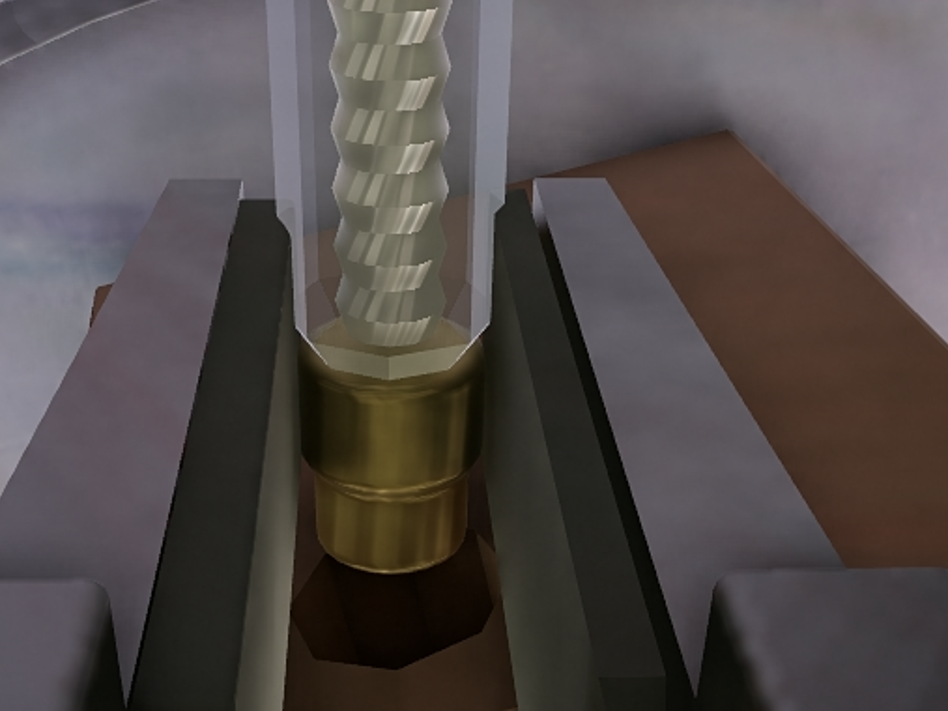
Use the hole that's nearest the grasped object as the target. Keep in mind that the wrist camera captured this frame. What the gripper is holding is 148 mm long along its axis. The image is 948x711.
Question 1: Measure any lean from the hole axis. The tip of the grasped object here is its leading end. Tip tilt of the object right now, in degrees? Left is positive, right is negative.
+12.7°

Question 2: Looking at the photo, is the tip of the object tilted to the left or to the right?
To the left.

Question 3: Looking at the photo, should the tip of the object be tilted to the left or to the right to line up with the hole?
To the right.

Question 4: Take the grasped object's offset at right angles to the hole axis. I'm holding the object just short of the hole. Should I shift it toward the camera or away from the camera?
I should shift it toward the camera.

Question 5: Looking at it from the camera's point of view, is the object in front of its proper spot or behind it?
behind
